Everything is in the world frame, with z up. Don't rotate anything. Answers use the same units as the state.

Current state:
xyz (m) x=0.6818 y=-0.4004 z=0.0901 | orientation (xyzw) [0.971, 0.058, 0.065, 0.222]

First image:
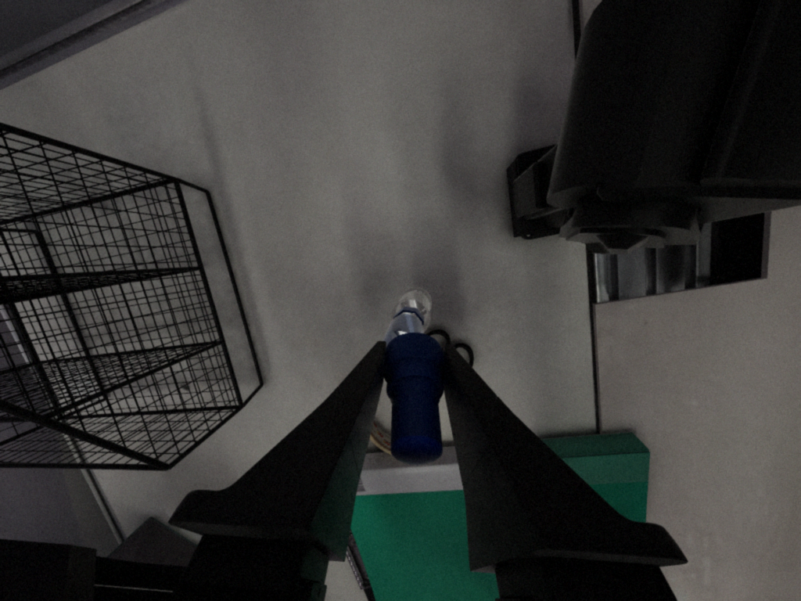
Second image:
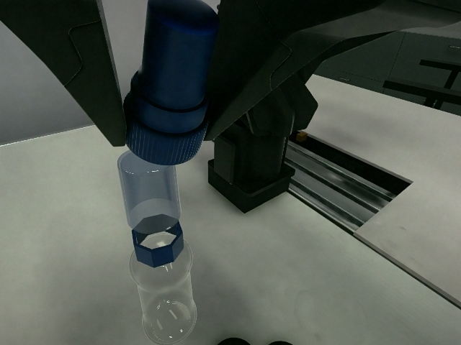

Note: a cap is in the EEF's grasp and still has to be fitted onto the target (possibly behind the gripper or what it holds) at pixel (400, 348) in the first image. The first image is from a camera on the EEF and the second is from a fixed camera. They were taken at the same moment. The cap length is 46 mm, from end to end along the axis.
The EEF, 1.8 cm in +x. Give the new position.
x=0.6998 y=-0.4004 z=0.0901
